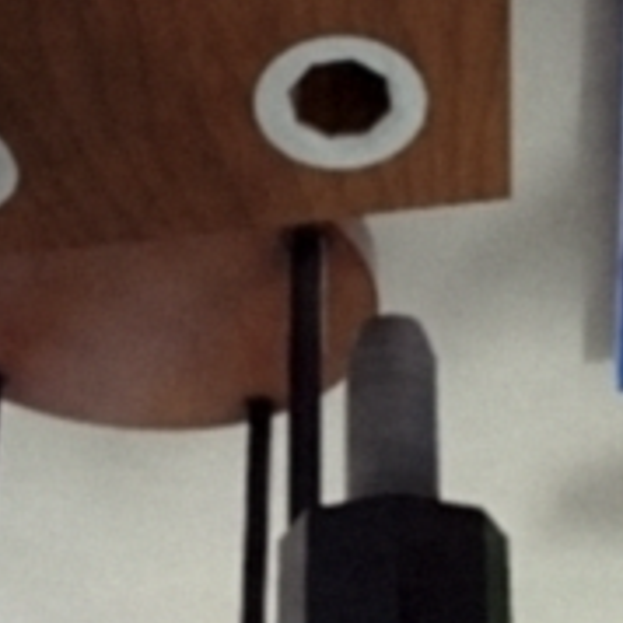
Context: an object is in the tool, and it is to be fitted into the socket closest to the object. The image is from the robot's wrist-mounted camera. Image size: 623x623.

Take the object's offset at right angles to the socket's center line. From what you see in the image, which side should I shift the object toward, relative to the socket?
The left
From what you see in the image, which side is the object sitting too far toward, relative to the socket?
The right
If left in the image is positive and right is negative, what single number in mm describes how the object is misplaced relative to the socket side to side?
-5 mm
